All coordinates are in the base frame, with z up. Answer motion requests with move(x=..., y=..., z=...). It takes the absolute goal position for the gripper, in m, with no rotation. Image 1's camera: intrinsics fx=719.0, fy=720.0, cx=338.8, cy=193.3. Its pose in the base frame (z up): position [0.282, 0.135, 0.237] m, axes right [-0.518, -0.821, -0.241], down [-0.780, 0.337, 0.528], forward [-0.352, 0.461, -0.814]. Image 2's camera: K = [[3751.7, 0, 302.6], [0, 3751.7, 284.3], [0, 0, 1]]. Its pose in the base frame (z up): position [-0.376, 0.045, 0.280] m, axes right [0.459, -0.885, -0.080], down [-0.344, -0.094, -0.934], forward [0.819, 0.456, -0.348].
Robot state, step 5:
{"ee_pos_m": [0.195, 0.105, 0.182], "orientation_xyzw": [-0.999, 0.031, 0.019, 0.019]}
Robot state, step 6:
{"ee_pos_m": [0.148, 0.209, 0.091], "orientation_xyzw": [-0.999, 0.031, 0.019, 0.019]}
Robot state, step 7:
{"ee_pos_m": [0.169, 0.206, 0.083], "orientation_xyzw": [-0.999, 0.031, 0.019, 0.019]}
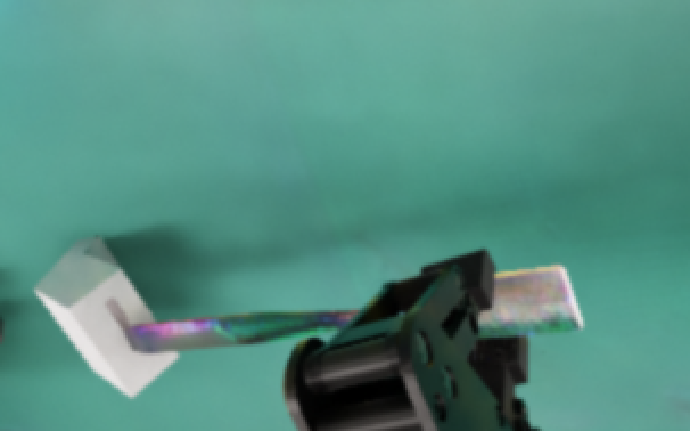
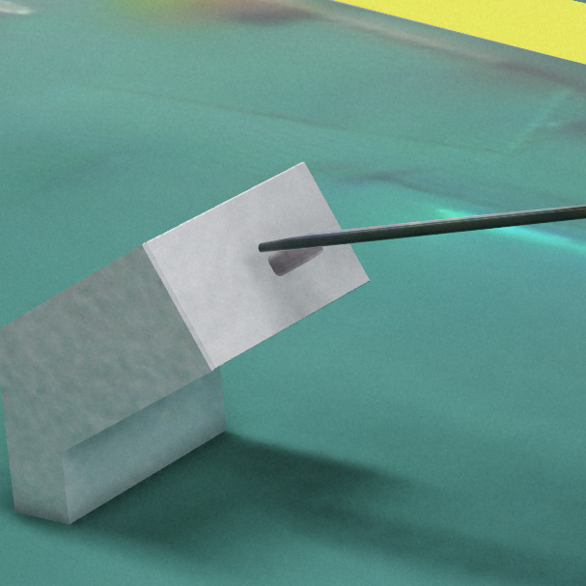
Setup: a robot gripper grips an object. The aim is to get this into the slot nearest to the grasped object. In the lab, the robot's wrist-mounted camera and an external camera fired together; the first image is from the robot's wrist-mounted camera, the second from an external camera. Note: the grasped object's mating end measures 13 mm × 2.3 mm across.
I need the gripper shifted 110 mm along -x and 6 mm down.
move(x=0.059, y=0.206, z=0.077)

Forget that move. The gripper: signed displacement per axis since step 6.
[0.021, -0.003, -0.008]
